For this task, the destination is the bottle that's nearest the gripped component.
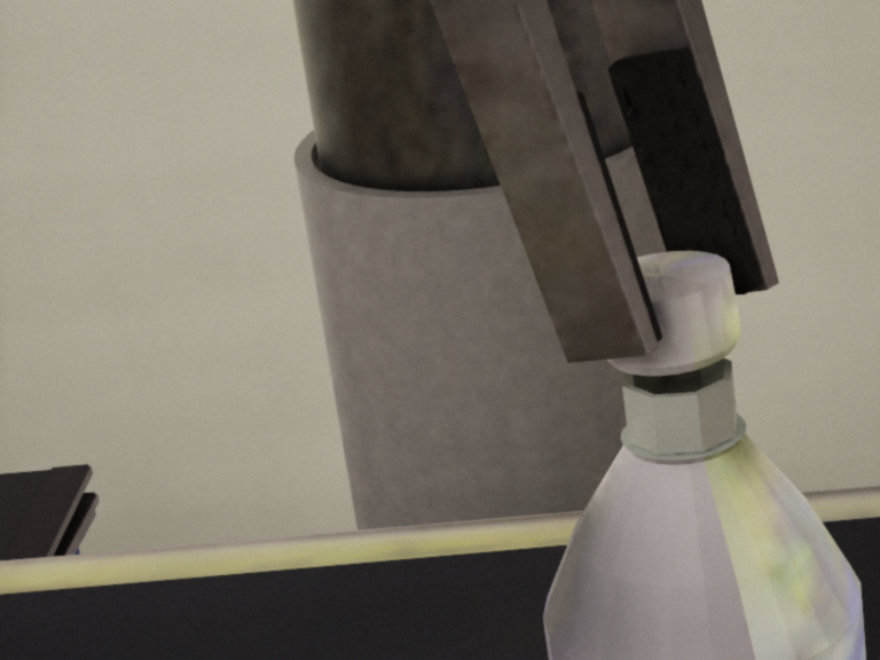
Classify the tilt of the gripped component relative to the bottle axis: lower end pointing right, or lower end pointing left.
Right
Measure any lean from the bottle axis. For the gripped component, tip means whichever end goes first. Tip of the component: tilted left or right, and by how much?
Right by 3°
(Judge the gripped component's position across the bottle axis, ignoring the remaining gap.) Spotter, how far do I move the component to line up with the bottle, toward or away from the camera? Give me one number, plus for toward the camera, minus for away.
+4.1 mm
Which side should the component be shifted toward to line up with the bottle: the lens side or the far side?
the lens side
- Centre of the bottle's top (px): (677, 373)
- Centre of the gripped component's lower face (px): (672, 349)
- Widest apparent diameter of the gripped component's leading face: 137 px
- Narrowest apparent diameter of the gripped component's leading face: 52 px
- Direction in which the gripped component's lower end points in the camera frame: [0.18, 0.92, 0.35]
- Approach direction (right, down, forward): [0.14, 0.91, 0.38]
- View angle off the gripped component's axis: 68°
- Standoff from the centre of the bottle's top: 3.4 mm
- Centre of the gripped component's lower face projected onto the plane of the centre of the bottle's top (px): (674, 365)
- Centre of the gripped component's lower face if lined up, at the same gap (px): (675, 357)
